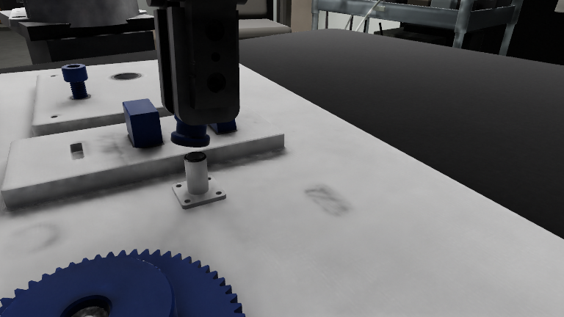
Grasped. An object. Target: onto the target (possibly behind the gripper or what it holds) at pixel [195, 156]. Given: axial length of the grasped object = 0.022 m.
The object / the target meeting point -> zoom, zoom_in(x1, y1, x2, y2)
zoom_in(140, 90, 240, 190)
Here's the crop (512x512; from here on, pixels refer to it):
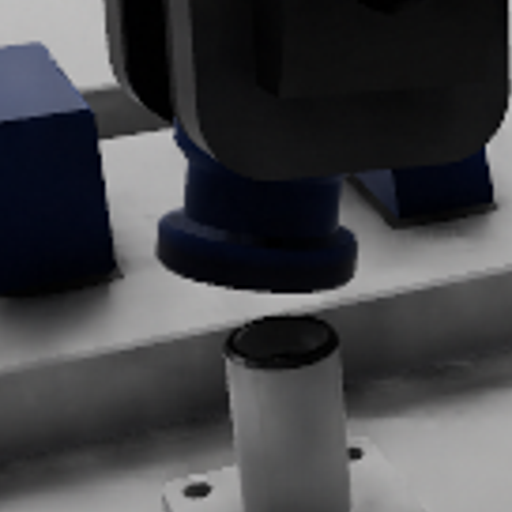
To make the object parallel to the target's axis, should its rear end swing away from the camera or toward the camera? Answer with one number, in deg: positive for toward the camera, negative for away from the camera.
11
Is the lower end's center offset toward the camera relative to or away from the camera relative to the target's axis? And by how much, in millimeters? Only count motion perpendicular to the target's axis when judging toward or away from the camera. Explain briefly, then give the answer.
Lower end at [256, 269], target at [281, 337]
Gap along the axis ≈ 4.5 mm
Pushed straight on, it lands at [261, 323]
Its miss has a component of 15.9 px away from the camera
Scale that way ≈ 5.92 px/mm
Offset = 15.9 / 5.92 = 2.7 mm
Answer: away, 2.7 mm
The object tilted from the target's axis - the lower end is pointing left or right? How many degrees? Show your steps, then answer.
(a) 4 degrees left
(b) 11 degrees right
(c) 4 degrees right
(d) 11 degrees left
Lower end at [256, 269]
10 mm back along its center line: [269, 136]
If it were straight, that would be at [242, 142]
The difference has a component of 26.7 px right
At about 14.23 px/mm, that's 26.7 / 14.23 = 1.9 mm
Its rear end leans asin(1.9 / 10) = 11° that way, so its lower end points left
Answer: d
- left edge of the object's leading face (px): [154, 260]
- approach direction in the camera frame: [-0.02, 0.89, 0.46]
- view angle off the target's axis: 64 degrees
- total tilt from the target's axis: 15 degrees
